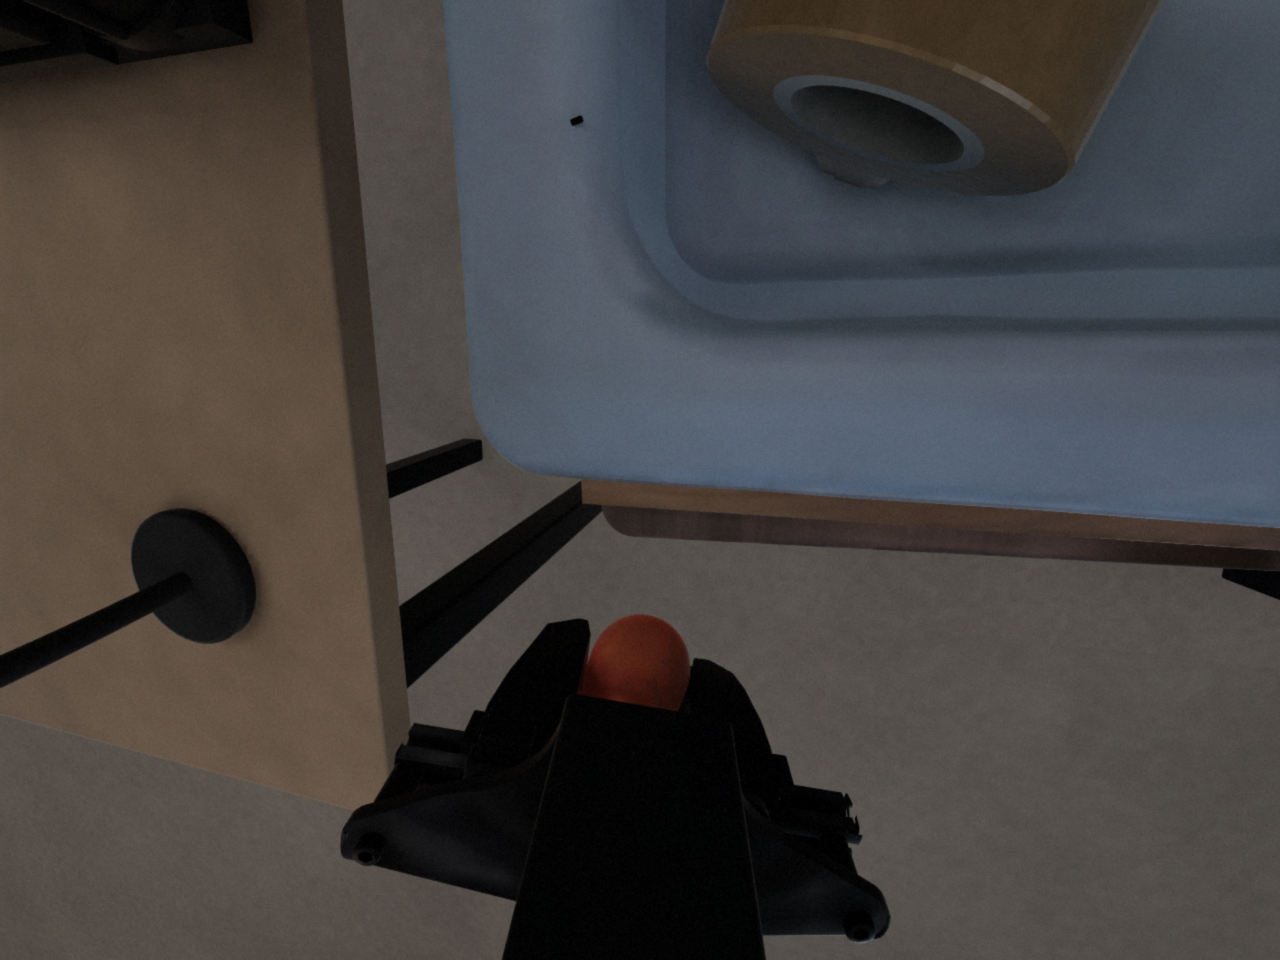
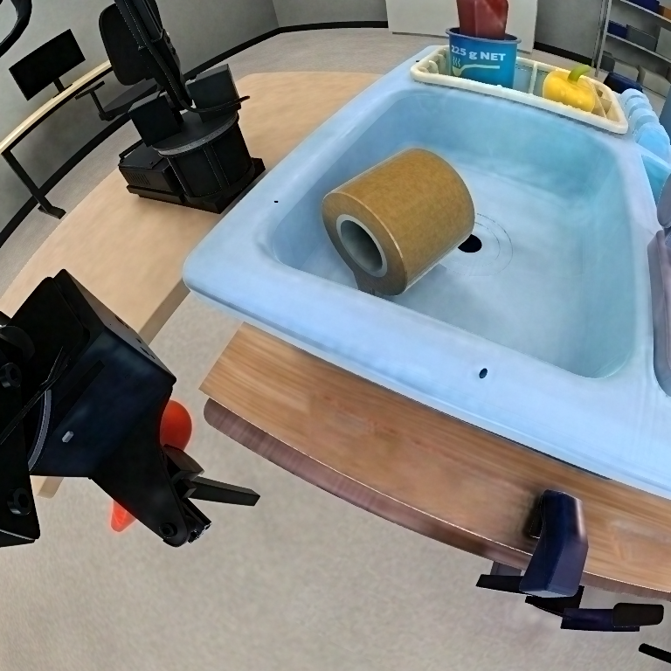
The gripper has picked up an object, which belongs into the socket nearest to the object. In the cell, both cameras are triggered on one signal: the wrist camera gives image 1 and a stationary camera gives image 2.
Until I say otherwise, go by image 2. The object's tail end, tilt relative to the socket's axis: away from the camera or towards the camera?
Away

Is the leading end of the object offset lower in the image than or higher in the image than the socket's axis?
Lower

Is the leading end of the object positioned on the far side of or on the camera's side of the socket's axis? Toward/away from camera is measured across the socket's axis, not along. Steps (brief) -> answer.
Image 2: leading end at [175, 407], socket at [360, 246]
Image 1: leading end at [647, 641], socket at [874, 128]
Let g be the gap along the axis, d the offset away from image 2's camera, and s the offset downward in image 2
s ≈ 5.8 mm
In image 2 it looks 107.0 mm out along the axis: 0.91 g + 0.42 d - 0.01 s = 107.0
In image 1 it looks -1.5 mm across the axis (right is positive): -0.57 d + 0.82 s = -1.5
Solving: g = 112.6 mm, d = 11.0 mm
So: Far side
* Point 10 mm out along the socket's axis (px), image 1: [846, 192]
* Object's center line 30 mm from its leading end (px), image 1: [630, 695]
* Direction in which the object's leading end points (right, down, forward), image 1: [0.14, -0.69, -0.71]
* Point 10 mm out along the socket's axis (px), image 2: [344, 258]
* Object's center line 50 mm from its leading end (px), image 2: [142, 472]
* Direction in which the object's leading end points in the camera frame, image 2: [0.58, -0.79, -0.18]
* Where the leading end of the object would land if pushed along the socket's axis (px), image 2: [360, 261]
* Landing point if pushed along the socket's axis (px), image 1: [857, 145]
